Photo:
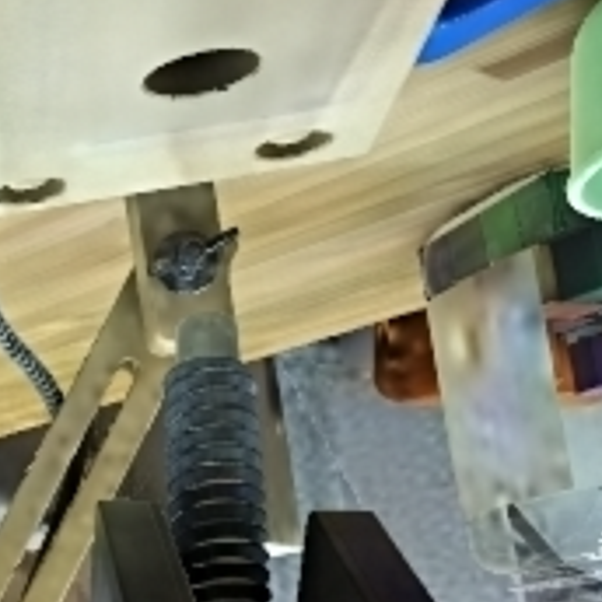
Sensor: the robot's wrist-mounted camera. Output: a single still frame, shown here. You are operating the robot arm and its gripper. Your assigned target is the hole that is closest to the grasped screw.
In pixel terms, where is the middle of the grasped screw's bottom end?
(206, 326)
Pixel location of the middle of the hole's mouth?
(202, 74)
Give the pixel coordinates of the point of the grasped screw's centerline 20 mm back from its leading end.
(214, 473)
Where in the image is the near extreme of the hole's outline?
(199, 52)
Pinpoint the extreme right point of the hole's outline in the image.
(261, 62)
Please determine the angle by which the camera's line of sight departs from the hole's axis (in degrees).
69°
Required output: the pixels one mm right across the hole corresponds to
8.5
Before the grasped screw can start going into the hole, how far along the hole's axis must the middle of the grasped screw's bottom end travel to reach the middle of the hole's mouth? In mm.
30.1 mm
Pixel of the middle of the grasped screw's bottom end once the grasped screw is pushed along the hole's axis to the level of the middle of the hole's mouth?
(168, 86)
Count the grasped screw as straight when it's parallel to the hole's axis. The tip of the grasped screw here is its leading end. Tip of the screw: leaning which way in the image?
Right
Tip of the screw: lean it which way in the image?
Left
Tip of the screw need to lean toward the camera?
Yes
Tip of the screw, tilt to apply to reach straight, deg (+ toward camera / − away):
21°
